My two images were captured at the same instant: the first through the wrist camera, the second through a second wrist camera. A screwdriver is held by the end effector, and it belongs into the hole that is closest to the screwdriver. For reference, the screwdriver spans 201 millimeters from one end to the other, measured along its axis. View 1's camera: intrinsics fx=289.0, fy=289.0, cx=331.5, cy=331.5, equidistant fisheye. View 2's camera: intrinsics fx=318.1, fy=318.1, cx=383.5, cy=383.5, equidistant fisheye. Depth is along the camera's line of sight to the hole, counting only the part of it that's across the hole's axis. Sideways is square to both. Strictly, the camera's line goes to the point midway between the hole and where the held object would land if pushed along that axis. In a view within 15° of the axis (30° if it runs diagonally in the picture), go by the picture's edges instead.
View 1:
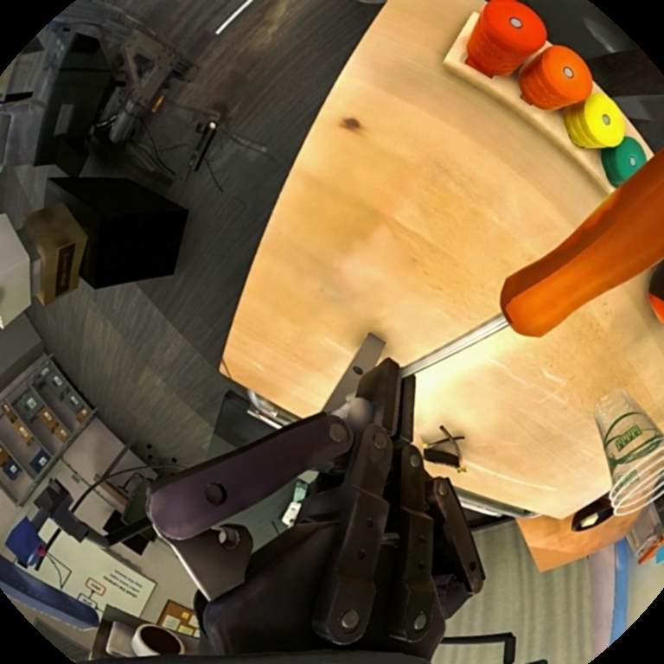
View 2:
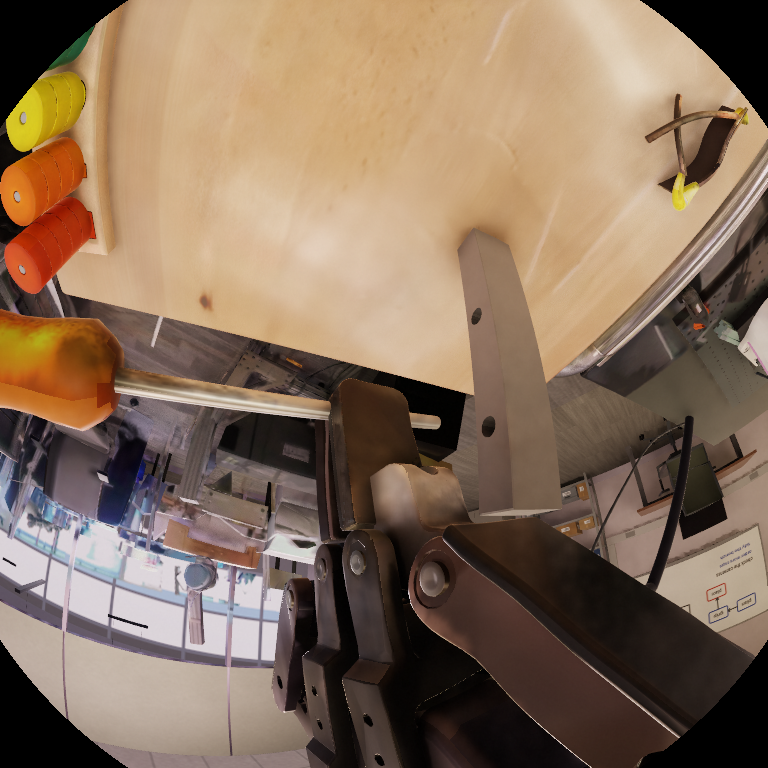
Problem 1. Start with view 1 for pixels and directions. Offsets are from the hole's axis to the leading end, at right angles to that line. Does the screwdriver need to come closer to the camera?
No.
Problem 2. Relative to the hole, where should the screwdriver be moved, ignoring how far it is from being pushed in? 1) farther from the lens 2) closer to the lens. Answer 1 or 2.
1
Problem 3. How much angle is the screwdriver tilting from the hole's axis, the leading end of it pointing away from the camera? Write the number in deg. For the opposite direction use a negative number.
10
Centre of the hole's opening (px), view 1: (331, 417)
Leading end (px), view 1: (348, 399)
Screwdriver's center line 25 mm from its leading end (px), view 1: (380, 383)
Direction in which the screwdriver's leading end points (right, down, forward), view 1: [-0.54, 0.46, 0.70]
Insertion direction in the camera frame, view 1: [-0.42, 0.72, 0.55]
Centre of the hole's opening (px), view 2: (488, 426)
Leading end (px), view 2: (436, 422)
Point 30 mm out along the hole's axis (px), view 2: (415, 412)
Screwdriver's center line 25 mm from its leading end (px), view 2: (374, 416)
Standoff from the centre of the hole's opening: 22.3 mm
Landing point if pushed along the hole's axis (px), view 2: (489, 432)
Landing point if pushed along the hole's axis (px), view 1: (331, 421)
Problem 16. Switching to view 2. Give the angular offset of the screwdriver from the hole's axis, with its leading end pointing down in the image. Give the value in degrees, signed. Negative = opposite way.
-4
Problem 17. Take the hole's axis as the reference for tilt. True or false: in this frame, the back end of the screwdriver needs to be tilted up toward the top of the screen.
True
